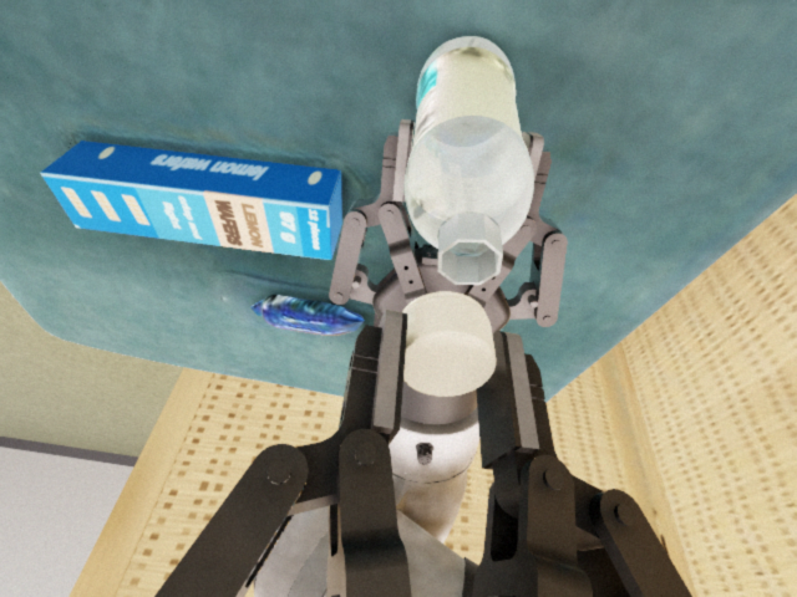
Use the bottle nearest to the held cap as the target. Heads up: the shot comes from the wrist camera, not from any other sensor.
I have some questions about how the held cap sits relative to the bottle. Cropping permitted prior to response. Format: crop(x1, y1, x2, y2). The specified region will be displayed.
crop(350, 180, 590, 420)
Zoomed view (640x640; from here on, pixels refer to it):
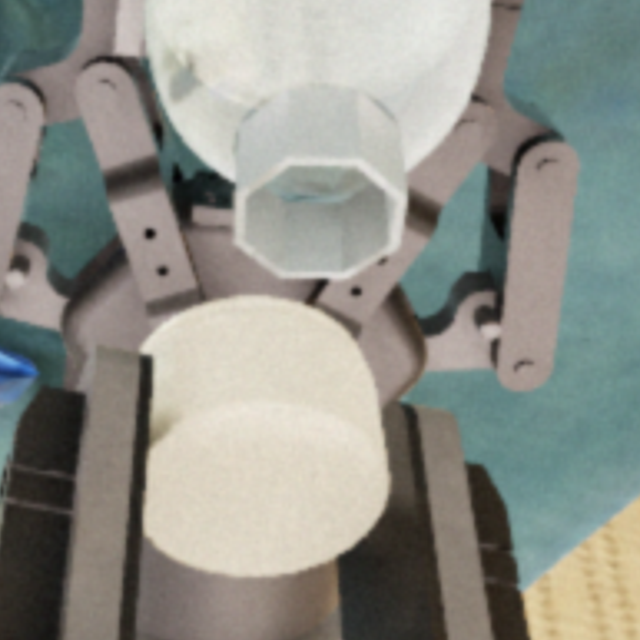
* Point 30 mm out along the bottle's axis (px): (323, 390)
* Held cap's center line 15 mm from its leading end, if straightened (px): (243, 487)
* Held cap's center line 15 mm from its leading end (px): (255, 475)
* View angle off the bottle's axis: 44°
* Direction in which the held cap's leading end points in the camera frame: [0.01, -0.64, 0.77]
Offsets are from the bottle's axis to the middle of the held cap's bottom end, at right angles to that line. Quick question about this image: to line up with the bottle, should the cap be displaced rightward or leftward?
It should be displaced rightward.
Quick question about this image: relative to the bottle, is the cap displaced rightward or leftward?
It's displaced leftward.
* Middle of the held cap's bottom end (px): (246, 386)
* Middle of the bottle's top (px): (318, 222)
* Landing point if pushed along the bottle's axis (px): (250, 224)
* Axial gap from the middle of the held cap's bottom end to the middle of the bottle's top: 29 mm
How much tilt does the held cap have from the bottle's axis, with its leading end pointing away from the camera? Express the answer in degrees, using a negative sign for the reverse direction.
9
